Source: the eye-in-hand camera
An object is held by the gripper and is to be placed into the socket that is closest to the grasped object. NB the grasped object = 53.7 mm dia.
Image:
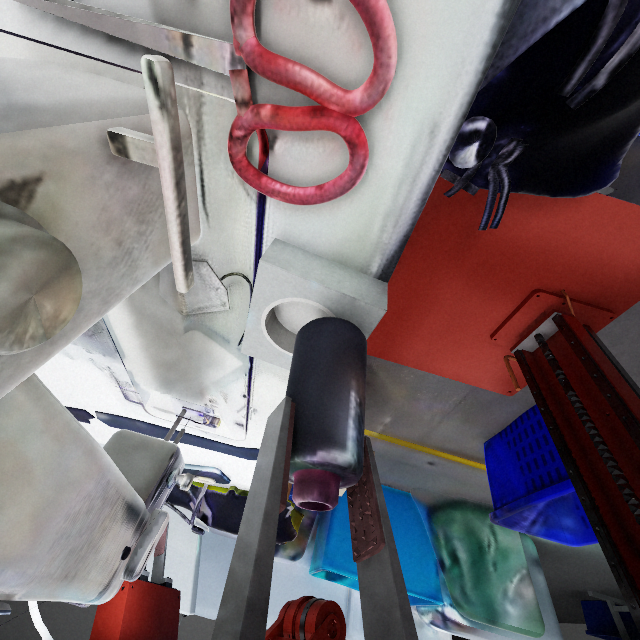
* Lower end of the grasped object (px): [331, 341]
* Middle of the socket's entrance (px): [301, 331]
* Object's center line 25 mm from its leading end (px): [328, 367]
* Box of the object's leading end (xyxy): [297, 316, 365, 362]
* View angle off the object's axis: 47°
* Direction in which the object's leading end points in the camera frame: [0.10, -0.67, 0.74]
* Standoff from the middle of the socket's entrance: 5.3 mm
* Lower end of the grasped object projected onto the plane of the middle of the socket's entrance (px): [332, 336]
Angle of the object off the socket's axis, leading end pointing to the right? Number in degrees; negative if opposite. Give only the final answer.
-5
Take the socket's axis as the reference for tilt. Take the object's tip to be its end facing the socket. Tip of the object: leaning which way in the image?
Left
